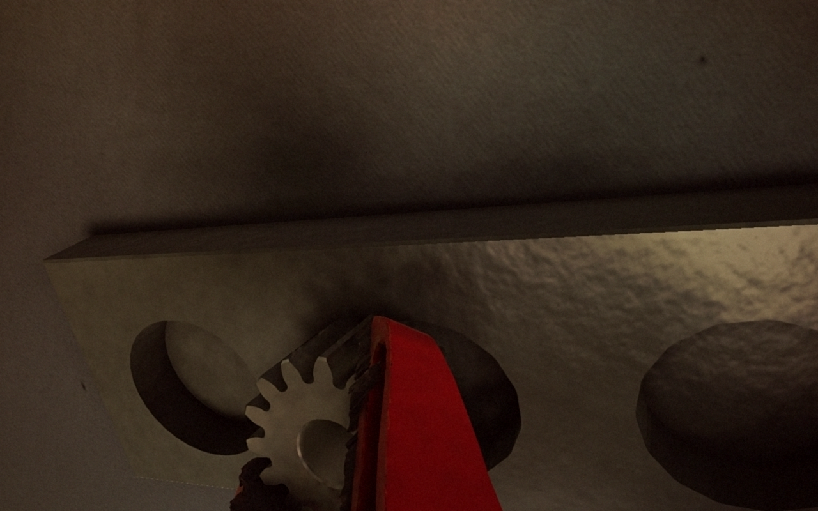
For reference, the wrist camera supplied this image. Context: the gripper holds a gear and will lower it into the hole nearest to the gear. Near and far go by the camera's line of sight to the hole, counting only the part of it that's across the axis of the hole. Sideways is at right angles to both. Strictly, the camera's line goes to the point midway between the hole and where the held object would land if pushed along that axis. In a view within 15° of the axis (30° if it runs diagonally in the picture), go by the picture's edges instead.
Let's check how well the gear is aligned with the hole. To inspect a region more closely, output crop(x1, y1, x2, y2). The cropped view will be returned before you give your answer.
crop(40, 71, 480, 511)
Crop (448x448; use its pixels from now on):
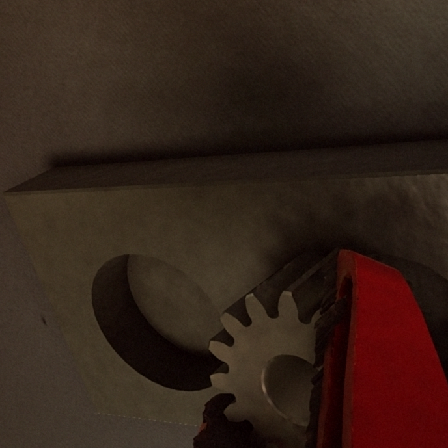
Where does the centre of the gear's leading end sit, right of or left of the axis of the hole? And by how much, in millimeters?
left, 10 mm
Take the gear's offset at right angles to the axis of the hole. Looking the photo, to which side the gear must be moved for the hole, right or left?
Right
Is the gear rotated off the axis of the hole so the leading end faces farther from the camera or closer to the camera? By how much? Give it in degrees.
farther, 5°
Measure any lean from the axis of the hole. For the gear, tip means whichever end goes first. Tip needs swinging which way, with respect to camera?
Toward the camera.
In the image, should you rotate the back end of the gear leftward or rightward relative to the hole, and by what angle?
Rightward, 6°
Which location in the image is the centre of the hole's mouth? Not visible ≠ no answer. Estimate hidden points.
[393, 338]
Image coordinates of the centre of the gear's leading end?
[350, 329]
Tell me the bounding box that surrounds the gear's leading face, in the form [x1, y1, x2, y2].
[272, 244, 437, 410]
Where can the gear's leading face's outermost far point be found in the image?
[315, 389]
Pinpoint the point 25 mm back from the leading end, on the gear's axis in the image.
[296, 390]
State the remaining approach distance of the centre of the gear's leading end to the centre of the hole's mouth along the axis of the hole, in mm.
4 mm
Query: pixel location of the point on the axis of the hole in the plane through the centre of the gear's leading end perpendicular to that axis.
[388, 349]
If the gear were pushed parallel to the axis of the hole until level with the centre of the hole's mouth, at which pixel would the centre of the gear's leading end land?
[356, 319]
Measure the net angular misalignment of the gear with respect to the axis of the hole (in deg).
7°
